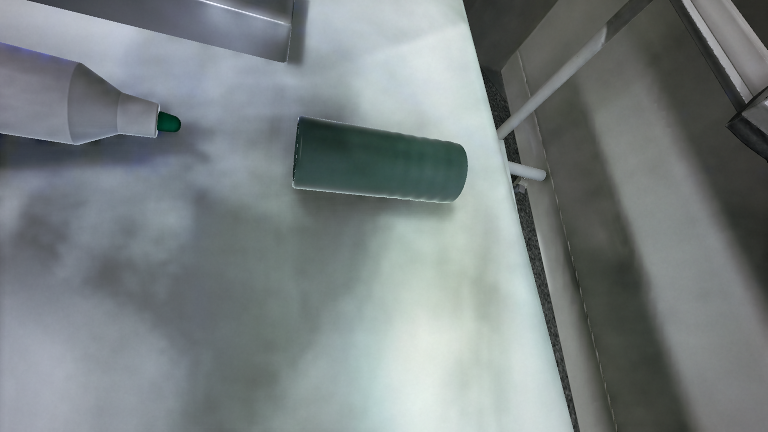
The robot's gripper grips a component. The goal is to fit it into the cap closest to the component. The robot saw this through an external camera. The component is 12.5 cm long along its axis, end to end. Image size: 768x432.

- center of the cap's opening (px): (295, 152)
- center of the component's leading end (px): (180, 125)
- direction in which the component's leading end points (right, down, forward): [0.83, 0.09, 0.54]
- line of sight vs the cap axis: 88°
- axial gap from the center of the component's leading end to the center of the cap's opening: 24.0 mm
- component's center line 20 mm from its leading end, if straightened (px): (63, 108)
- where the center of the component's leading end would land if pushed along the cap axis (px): (296, 142)

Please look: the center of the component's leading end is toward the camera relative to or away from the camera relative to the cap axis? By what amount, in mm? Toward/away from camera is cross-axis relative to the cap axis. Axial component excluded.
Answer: Hard to tell from this view: probably between 2.0 mm toward and 21.0 mm away. I'd look again from closer, or from another side.

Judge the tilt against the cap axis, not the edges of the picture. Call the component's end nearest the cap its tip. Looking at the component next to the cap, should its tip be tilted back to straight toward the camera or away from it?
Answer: Its tip should be tilted back toward the camera.

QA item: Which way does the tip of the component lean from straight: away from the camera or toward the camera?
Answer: The tip leans 14° away from the camera.

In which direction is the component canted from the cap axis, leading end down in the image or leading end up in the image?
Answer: down

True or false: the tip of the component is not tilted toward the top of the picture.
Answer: True
